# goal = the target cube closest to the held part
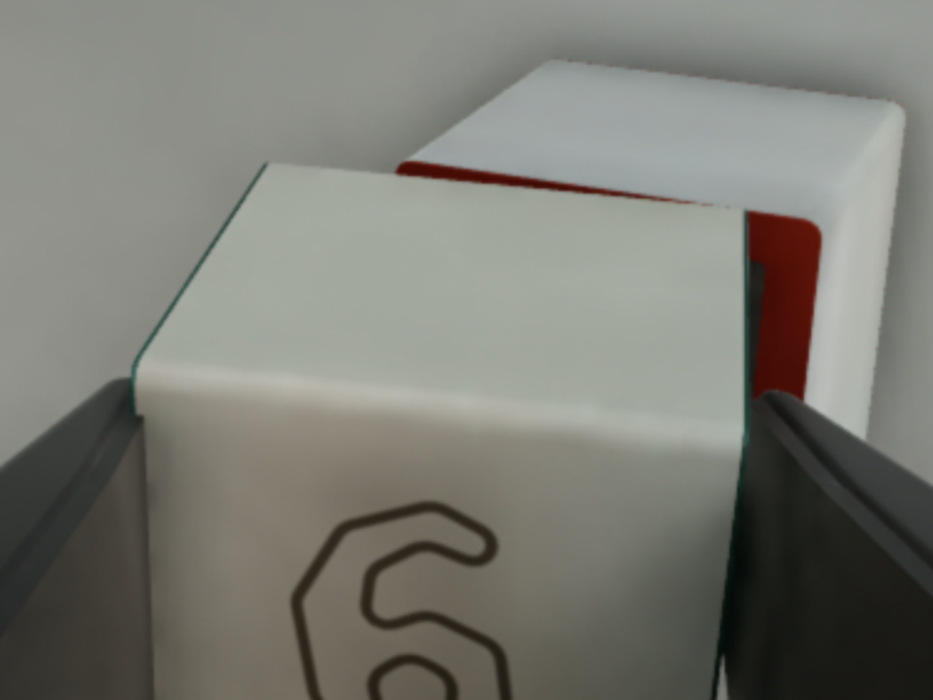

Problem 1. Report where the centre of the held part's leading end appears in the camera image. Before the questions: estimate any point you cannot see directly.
(493, 390)

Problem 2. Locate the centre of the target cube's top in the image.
(587, 393)

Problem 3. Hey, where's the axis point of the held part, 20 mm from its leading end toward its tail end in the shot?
(449, 551)

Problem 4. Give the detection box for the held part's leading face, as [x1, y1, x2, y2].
[268, 156, 751, 606]

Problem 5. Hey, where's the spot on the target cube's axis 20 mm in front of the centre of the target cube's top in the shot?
(481, 518)

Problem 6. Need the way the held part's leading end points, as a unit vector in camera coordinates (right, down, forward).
[0.15, -0.43, 0.89]

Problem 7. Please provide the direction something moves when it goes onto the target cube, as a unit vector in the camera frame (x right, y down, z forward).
[0.38, -0.35, 0.85]

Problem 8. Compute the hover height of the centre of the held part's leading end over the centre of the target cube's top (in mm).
7.6 mm

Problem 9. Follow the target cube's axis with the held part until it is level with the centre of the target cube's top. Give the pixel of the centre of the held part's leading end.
(532, 349)

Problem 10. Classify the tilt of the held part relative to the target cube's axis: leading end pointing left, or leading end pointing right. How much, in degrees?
Left, 14°

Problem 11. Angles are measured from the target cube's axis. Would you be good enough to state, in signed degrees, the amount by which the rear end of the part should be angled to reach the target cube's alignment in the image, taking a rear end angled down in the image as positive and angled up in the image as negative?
-3°

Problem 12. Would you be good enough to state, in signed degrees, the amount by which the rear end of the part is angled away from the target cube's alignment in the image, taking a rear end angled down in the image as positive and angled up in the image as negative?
+3°

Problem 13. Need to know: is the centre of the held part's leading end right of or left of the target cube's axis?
Left

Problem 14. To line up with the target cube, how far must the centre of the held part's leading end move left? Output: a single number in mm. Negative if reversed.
-4.0

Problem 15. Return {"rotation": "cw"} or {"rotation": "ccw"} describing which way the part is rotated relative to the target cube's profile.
{"rotation": "cw"}

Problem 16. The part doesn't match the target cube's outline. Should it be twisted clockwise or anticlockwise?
anticlockwise

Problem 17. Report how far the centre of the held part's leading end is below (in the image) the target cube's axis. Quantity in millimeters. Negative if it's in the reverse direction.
-2.7

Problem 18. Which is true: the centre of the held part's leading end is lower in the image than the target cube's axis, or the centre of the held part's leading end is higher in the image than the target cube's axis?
Higher

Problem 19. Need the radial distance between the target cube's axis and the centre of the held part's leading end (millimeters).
4.8 mm
